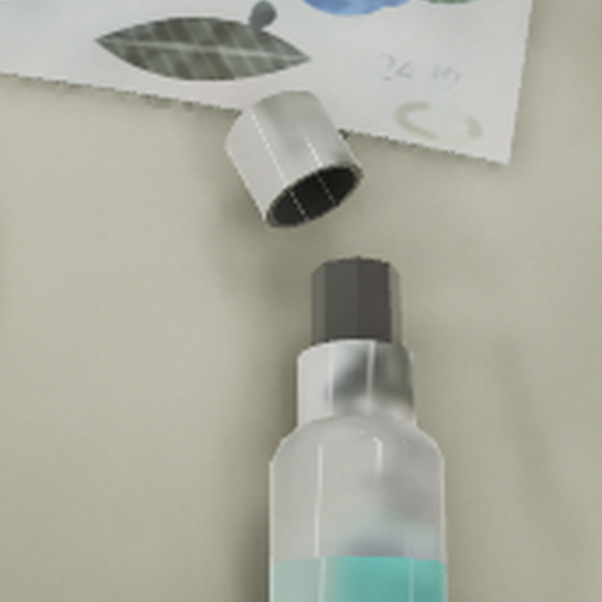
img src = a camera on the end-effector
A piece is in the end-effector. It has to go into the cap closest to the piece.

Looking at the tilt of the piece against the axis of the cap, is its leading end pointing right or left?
right

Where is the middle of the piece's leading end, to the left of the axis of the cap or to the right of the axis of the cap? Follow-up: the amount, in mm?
0.8 mm left
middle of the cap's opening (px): [314, 196]
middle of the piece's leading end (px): [355, 274]
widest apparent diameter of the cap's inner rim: 93 px
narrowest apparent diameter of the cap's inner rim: 38 px
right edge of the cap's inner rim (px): [355, 173]
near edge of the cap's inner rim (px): [304, 179]
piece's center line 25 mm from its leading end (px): [356, 381]
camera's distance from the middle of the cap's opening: 24.1 cm
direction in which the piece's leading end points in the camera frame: [0.00, -0.97, 0.26]
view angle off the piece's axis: 67 degrees
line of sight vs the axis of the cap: 66 degrees
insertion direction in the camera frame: [-0.45, -0.86, 0.24]
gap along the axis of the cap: 21.4 mm
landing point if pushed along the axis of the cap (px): [311, 198]
